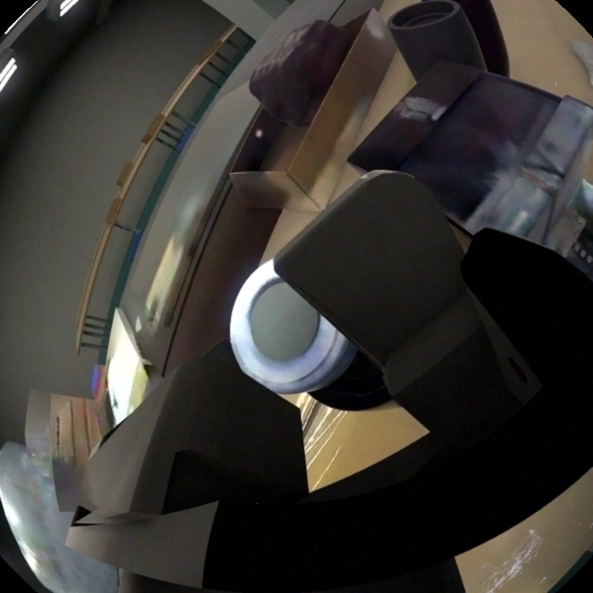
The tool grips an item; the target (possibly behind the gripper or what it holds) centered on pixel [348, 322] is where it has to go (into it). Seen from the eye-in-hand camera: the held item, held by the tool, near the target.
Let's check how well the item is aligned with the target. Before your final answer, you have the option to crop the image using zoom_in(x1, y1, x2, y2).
zoom_in(170, 180, 490, 500)
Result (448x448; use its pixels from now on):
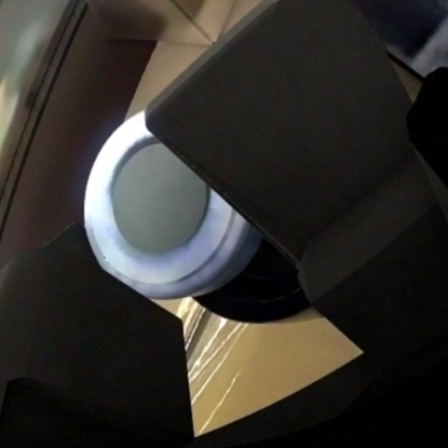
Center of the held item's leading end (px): (180, 203)
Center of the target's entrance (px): (249, 199)
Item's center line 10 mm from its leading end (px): (163, 199)
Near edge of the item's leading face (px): (265, 231)
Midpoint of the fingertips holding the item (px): (151, 179)
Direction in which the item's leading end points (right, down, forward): [0.51, 0.23, 0.83]
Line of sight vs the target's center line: 31°
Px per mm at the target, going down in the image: 3.3
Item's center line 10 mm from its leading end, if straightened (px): (159, 198)
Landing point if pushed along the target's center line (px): (191, 206)

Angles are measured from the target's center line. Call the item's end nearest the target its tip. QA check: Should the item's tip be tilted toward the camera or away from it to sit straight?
The tip should be tilted 10° toward the camera.

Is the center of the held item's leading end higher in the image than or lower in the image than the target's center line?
Lower

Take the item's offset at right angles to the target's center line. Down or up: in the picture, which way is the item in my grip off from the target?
down

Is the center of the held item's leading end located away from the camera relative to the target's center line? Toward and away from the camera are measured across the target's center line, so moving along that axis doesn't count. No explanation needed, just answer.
Yes

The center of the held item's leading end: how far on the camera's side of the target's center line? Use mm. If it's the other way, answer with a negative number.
-20.8
